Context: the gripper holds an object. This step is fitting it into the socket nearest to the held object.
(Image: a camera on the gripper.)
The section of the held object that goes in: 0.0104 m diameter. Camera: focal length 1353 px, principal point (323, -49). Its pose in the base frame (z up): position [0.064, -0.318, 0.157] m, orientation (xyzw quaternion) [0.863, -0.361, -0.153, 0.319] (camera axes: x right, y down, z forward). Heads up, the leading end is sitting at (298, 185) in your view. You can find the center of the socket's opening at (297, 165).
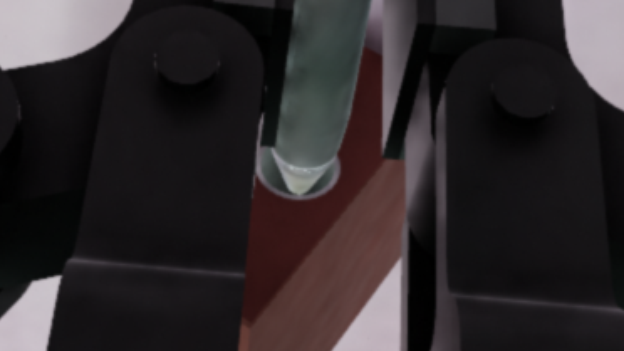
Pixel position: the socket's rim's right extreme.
(335, 169)
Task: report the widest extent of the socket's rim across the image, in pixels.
75 px
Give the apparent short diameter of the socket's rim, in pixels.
58 px
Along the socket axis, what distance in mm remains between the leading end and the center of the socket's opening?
8.7 mm
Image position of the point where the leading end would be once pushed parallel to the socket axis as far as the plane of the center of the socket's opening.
(293, 224)
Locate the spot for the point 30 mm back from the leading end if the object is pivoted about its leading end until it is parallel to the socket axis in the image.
(316, 32)
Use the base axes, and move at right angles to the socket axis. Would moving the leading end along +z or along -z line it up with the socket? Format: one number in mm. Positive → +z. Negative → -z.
-10.8
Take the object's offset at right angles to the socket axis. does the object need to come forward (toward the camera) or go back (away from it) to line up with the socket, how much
back, 10.8 mm
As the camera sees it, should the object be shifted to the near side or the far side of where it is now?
the far side
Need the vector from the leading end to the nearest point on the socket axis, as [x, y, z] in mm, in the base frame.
[0.0, 0.0, -10.8]
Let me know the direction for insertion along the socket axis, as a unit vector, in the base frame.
[-0.78, -0.63, 0.00]
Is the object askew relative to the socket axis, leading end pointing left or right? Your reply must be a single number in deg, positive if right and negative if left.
-1
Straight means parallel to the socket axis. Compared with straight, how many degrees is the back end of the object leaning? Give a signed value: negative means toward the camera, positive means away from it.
-4°
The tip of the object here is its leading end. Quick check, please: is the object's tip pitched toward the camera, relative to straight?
No
